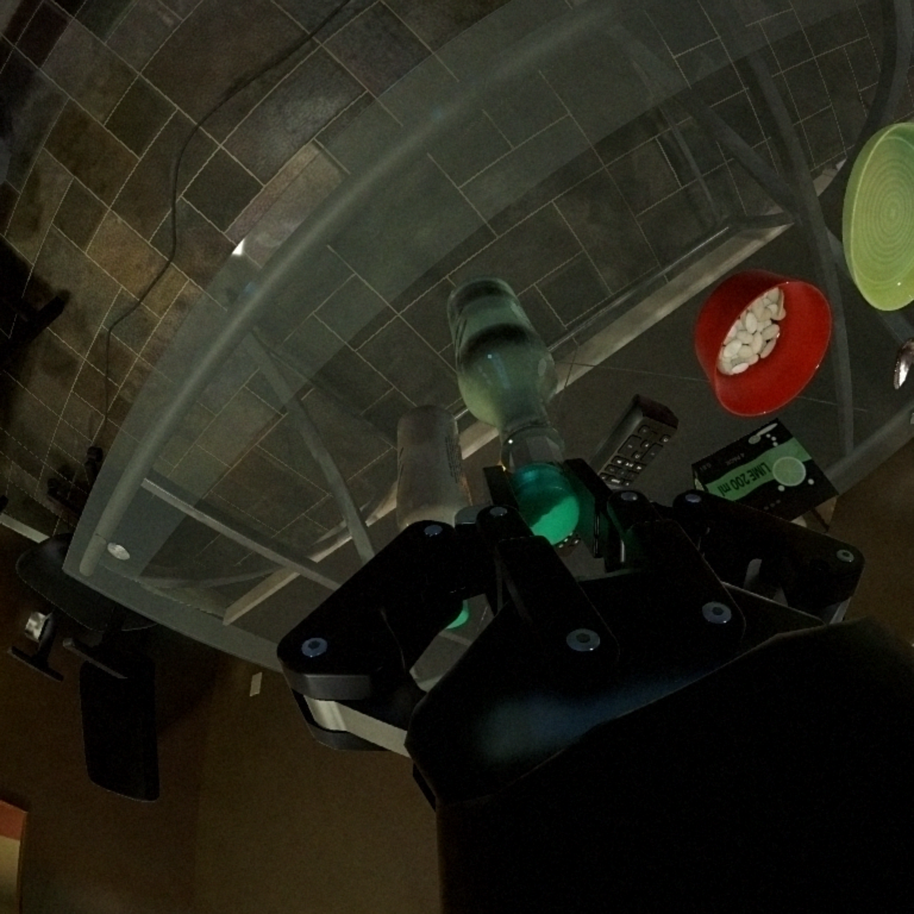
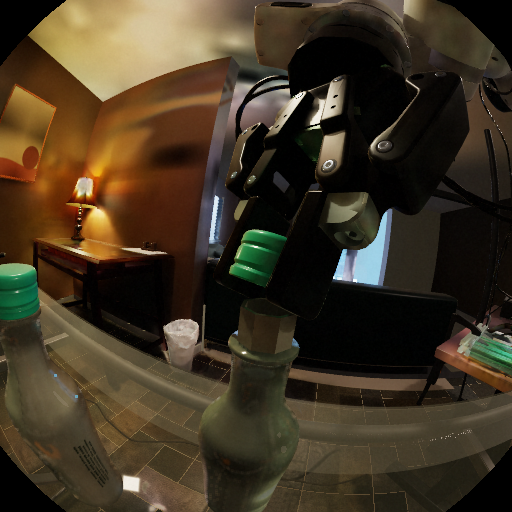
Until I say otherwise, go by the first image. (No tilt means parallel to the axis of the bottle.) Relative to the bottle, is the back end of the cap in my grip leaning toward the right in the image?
Yes

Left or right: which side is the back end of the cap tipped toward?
Right

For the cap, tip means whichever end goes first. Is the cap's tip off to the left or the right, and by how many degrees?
The left, 4°

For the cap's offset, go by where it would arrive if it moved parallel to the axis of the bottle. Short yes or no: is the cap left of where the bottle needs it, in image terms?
Yes

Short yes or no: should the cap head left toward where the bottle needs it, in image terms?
No

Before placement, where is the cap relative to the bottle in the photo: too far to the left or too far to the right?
It's too far to the left.

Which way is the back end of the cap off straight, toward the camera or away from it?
Toward the camera, by 18°.
